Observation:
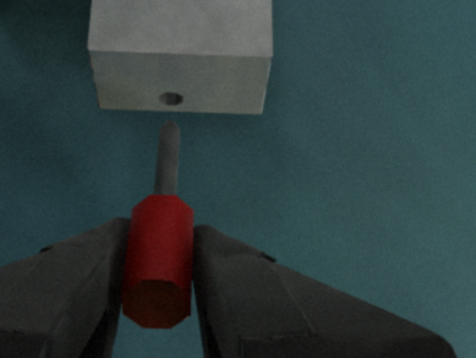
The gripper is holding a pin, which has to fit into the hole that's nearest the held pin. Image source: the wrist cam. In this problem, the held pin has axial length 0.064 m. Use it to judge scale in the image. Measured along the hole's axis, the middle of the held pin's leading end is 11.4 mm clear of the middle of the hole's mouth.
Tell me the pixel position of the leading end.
(170, 123)

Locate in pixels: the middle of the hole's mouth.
(170, 98)

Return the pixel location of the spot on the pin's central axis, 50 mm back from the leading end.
(160, 255)

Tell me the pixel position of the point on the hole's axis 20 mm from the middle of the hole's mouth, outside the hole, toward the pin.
(167, 166)

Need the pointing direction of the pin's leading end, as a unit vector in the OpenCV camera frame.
[-0.01, -0.61, 0.79]

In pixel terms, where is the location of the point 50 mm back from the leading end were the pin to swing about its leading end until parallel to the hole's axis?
(161, 317)

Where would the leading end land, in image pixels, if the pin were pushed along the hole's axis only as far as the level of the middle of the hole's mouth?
(172, 84)

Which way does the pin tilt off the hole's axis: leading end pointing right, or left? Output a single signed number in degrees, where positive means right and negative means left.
1.0

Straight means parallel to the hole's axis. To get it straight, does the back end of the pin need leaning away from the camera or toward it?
Away from the camera

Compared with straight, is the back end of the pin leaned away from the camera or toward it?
Toward the camera

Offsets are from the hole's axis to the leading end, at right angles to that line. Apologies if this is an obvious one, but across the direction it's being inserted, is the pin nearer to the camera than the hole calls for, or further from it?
nearer

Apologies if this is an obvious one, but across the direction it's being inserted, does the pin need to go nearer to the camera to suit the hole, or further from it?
further
